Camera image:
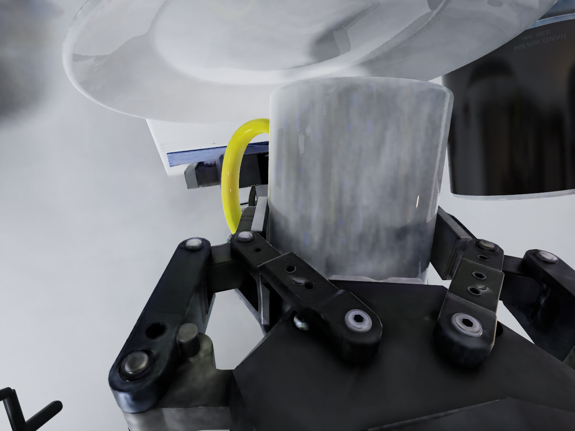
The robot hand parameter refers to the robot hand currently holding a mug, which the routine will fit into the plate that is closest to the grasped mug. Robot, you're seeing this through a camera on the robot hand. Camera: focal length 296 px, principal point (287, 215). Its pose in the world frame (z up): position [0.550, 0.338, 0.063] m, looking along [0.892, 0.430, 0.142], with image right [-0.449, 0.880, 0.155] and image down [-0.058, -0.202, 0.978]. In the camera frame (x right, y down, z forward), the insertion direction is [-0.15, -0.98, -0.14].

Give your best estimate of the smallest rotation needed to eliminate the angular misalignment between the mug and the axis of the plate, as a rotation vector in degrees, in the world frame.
[-8, -9, 0]
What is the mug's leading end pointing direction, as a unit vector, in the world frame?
[-0.15, 0.13, -0.98]
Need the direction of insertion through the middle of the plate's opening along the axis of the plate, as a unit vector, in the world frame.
[0.00, 0.00, -1.00]
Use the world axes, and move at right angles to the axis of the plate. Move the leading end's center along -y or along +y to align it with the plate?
-y
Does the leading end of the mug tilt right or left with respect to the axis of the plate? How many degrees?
right, 11.4°
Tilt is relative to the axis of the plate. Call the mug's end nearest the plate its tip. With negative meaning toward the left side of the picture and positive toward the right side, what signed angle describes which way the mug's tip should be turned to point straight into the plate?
-11.4°
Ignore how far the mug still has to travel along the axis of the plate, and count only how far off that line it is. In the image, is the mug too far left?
No
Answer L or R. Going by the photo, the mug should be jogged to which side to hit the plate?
L
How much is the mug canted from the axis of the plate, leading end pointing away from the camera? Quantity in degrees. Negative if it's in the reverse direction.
-2.5
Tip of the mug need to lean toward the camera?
No
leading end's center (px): (356, 96)
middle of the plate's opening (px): (303, 79)
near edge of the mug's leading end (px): (362, 74)
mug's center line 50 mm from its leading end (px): (348, 201)
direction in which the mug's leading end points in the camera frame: [0.03, -0.98, -0.22]
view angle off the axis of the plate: 74.2°
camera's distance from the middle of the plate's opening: 15.8 cm
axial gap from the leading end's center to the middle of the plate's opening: 13 mm
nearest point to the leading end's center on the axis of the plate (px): (307, 106)
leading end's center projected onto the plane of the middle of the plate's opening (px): (353, 67)
